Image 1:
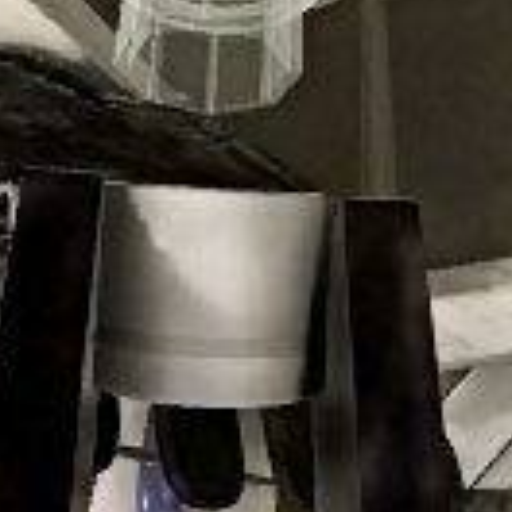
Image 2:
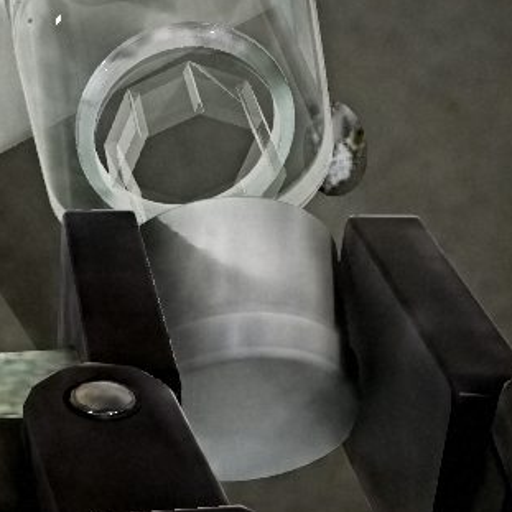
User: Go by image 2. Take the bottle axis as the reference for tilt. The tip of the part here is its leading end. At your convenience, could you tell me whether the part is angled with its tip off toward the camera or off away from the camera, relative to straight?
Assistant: Toward

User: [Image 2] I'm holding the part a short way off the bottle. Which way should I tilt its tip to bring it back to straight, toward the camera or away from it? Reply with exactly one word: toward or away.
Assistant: away

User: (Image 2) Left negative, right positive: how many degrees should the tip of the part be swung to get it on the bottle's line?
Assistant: -6°

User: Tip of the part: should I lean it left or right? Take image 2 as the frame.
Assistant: Left.

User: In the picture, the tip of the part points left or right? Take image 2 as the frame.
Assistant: right

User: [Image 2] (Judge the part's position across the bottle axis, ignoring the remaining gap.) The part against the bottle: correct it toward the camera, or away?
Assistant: toward the camera
